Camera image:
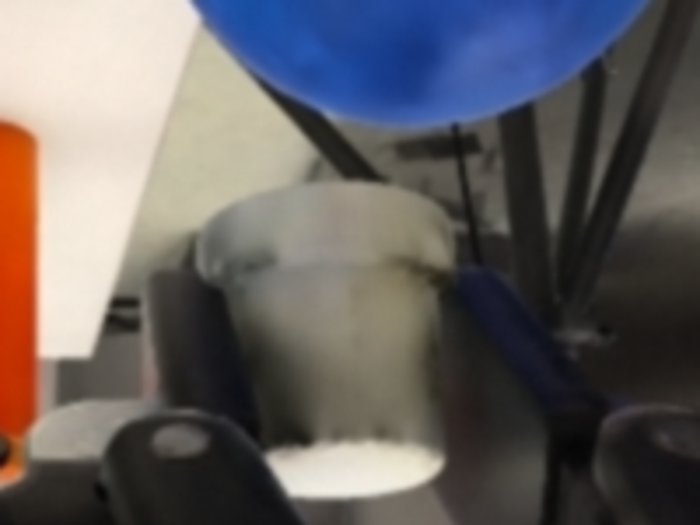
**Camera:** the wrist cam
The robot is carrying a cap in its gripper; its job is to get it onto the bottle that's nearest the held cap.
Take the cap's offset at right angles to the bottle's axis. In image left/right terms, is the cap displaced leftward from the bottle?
Yes
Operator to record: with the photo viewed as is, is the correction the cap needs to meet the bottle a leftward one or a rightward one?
Rightward
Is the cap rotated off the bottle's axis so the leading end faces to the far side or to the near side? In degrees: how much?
far side, 3.9°
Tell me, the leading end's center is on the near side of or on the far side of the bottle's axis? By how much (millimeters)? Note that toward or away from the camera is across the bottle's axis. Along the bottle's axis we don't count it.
near side, 5.9 mm
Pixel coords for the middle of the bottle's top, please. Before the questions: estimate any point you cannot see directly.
[453, 104]
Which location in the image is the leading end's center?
[321, 234]
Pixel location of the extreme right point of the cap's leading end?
[450, 222]
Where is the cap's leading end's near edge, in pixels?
[311, 180]
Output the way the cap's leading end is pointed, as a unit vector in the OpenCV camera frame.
[0.01, -0.90, 0.43]
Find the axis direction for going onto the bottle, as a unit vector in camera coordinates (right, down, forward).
[0.01, -0.93, 0.37]
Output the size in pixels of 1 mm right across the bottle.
9.7
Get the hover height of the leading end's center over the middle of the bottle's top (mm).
15.9 mm
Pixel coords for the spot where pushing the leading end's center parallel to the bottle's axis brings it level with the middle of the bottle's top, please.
[312, 94]
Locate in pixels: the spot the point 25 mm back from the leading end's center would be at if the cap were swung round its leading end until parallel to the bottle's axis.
[337, 478]
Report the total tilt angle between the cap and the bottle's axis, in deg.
4.1°
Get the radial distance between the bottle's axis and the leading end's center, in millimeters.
15.6 mm
